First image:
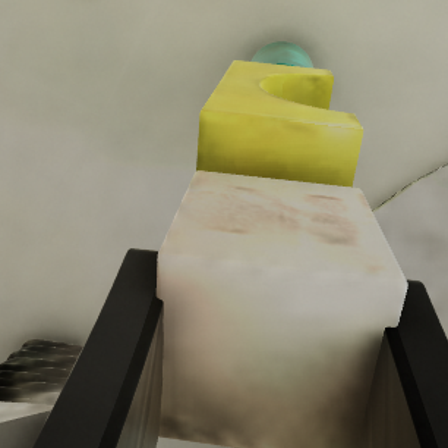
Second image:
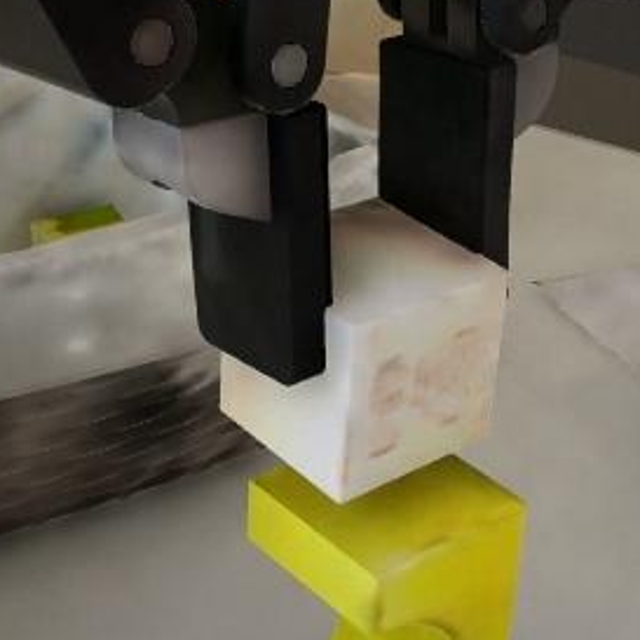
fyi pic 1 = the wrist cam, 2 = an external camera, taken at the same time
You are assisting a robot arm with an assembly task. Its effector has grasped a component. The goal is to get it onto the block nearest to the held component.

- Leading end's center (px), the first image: [268, 251]
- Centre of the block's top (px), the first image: [271, 193]
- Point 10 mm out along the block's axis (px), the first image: [269, 217]
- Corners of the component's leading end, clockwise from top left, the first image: [195, 168], [361, 187], [334, 326], [186, 307]
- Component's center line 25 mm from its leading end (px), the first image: [267, 349]
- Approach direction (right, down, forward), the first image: [0.11, -0.36, 0.92]
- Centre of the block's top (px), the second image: [388, 491]
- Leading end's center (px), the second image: [354, 424]
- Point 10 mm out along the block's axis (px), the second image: [393, 433]
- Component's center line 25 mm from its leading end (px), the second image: [366, 276]
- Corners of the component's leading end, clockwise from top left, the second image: [217, 410], [367, 353], [489, 437], [339, 507]
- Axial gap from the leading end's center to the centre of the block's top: 8 mm
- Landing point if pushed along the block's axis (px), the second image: [351, 467]
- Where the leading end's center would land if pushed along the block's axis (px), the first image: [269, 230]
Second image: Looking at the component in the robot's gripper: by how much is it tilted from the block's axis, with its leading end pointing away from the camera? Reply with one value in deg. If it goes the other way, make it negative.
2.6
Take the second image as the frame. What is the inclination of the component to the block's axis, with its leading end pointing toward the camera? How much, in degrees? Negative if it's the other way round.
-2.6
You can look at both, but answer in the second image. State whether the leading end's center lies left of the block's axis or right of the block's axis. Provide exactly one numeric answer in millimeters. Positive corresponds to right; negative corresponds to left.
-6
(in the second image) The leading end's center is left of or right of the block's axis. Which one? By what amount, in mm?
Left, 6 mm
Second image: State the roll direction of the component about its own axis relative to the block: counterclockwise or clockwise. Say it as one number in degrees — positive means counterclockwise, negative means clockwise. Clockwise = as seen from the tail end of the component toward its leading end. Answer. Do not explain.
0.4
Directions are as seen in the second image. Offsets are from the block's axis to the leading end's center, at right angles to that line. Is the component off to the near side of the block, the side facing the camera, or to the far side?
far
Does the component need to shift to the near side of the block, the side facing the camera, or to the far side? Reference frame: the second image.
near
